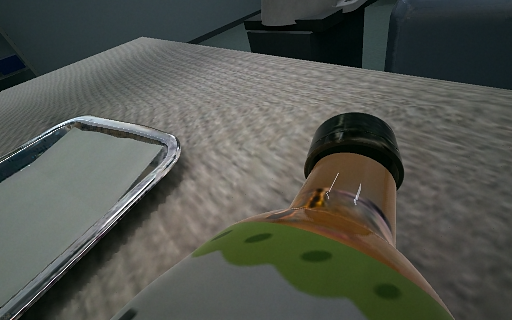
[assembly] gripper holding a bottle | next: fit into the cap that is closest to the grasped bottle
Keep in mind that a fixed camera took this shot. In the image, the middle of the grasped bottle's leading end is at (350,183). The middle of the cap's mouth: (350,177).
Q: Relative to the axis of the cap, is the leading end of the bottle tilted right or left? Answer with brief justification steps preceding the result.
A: Leading end at (350,183)
30 mm back along its center line: (325,266)
If it were straight, that would be at (348,274)
The difference has a component of 22.6 px left
At about 4.3 px/mm, that's 22.6 / 4.3 = 5.3 mm
Its tail end leans asin(5.3 / 30) = 10° that way, so its leading end points right
So: right
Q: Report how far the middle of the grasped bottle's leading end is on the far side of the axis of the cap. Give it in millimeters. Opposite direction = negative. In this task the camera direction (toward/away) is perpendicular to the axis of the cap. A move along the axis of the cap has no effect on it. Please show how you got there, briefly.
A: Leading end at (350,183), cap at (350,177)
Gap along the axis ≈ 3.3 mm
Pushed straight in, it lands at (351,176)
Its miss has a component of 0.5 px toward the camera
Scale that way ≈ 2.05 px/mm
Offset = 0.5 / 2.05 = 0.2 mm
So: -0.2
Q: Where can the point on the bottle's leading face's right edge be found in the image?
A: (396,192)
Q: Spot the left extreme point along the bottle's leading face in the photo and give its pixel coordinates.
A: (312,176)
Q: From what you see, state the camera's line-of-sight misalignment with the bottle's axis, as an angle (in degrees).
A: 46 degrees
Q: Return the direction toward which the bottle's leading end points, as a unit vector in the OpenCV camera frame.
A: [0.46, -0.63, 0.63]
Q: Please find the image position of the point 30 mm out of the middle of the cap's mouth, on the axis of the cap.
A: (347,261)
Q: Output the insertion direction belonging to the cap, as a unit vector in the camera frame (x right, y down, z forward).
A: [0.29, -0.67, 0.68]
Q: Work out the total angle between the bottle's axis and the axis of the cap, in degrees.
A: 10 degrees
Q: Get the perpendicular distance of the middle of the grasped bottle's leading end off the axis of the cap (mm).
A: 0.3 mm
